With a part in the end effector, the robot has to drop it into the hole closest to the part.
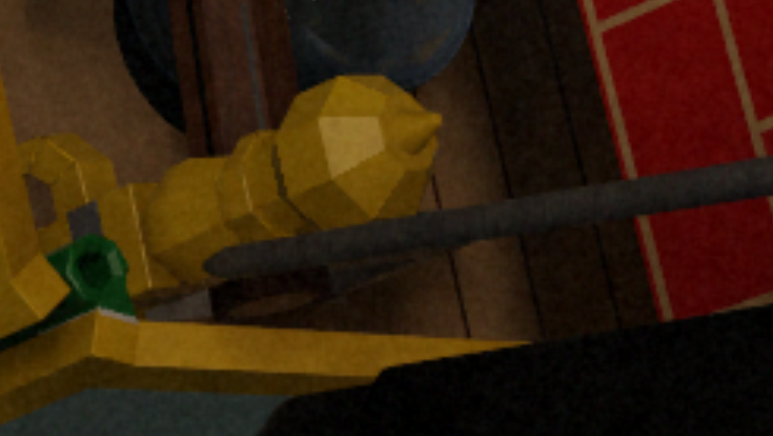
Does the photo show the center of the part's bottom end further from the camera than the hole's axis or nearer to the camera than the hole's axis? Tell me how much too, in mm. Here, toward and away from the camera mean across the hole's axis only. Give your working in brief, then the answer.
Leading end at [207, 266], hole at [99, 268]
Gap along the axis ≈ 15.7 mm
Pushed straight in, it lands at [119, 303]
Its miss has a component of 5.4 px further from the camera
Scale that way ≈ 6.59 px/mm
Offset = 5.4 / 6.59 = 0.8 mm
=> 0.8 mm further
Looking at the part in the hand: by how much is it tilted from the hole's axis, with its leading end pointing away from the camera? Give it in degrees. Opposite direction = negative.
+5
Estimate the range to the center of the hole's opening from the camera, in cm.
26.4 cm
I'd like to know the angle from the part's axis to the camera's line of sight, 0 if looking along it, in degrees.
41
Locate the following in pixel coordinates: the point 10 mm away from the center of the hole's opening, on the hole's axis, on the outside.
[154, 244]
